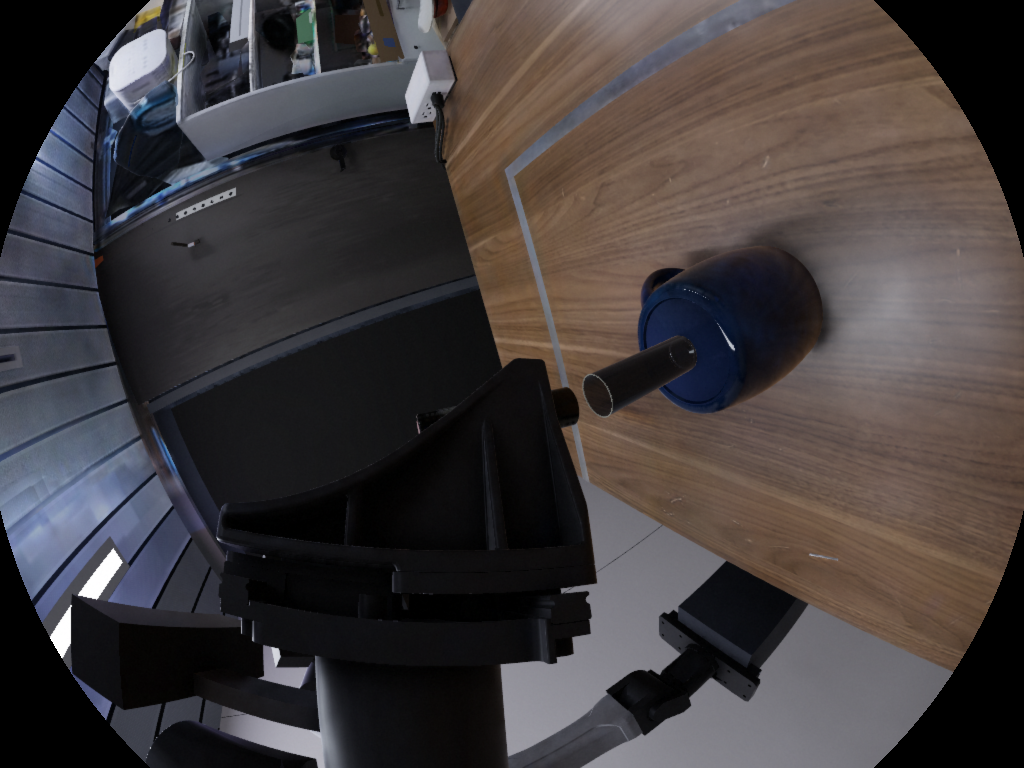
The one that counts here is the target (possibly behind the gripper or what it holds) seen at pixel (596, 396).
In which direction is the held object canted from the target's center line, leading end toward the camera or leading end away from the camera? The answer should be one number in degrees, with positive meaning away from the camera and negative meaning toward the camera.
-1

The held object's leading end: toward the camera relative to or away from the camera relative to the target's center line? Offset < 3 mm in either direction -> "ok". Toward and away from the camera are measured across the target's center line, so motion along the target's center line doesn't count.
Away
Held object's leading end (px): (570,405)
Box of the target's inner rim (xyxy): [583, 375, 611, 416]
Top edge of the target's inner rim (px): (587,376)
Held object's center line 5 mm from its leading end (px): (559,408)
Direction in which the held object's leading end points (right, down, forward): [0.93, -0.18, 0.31]
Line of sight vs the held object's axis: 64 degrees
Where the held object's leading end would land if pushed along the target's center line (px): (588,397)
